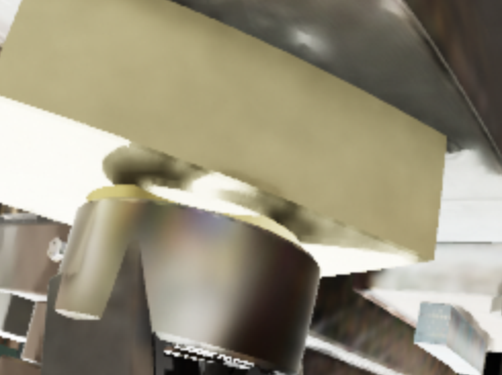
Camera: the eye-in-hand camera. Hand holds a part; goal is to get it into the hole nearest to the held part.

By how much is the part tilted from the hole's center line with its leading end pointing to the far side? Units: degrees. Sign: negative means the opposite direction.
-0.5
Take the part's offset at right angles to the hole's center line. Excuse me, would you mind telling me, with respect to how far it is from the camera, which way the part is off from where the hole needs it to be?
Too near the camera
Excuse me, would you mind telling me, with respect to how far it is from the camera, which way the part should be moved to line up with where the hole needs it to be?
Farther from the camera
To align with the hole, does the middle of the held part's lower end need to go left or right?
Left
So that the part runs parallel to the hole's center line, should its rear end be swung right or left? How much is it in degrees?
Right, 0.8°
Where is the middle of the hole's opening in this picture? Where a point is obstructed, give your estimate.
[192, 226]
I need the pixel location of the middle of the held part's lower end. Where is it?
[198, 241]
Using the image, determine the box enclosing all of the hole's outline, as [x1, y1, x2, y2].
[86, 184, 299, 260]
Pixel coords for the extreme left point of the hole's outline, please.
[86, 202]
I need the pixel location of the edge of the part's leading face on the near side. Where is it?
[207, 208]
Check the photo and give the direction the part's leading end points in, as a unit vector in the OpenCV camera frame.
[0.25, -0.95, 0.18]
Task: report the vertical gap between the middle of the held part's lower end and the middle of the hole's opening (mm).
10.1 mm
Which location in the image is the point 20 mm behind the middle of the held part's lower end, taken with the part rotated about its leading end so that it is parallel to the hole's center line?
[175, 339]
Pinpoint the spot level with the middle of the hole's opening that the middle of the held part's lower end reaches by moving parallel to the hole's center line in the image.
[209, 194]
